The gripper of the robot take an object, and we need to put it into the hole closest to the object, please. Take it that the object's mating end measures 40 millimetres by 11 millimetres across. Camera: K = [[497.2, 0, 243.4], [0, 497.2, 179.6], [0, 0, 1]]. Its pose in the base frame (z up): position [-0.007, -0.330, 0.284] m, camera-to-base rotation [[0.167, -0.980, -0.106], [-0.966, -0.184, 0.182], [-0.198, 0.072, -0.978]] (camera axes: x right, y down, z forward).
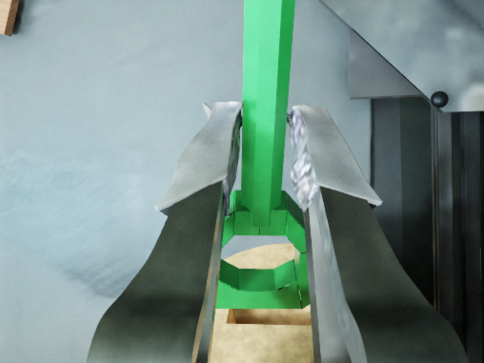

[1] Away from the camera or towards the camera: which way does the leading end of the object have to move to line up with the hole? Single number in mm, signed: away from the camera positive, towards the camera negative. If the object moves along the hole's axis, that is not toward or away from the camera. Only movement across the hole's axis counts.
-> 7.6
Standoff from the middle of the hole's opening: 18.2 mm
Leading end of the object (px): (255, 297)

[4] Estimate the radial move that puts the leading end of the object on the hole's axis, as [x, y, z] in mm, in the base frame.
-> [5.7, -4.7, -8.0]

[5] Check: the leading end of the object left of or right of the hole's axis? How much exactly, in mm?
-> 7.8 mm left

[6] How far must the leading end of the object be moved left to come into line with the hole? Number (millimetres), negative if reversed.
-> -7.8
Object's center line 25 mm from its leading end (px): (258, 244)

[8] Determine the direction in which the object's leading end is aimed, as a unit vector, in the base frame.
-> [-0.88, -0.03, -0.48]

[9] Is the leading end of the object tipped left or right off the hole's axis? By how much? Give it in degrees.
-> 9° left

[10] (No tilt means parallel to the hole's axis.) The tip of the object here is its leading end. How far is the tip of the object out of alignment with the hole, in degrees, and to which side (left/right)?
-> 9 degrees, left
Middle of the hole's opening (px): (279, 312)

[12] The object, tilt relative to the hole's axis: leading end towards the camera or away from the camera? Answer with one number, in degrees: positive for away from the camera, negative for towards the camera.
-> 1

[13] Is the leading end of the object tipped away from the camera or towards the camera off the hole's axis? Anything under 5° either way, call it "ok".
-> ok
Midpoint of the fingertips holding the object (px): (263, 106)

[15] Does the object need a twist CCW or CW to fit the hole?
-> It needs a 9° twist CW.

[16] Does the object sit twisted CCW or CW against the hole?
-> It sits twisted 9° CCW.

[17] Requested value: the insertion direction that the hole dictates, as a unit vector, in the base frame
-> [-0.85, -0.18, -0.50]
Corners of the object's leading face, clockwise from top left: (207, 285), (303, 286), (306, 309), (205, 309)
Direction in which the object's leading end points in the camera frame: [-0.02, 0.83, 0.55]
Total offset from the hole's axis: 10.9 mm
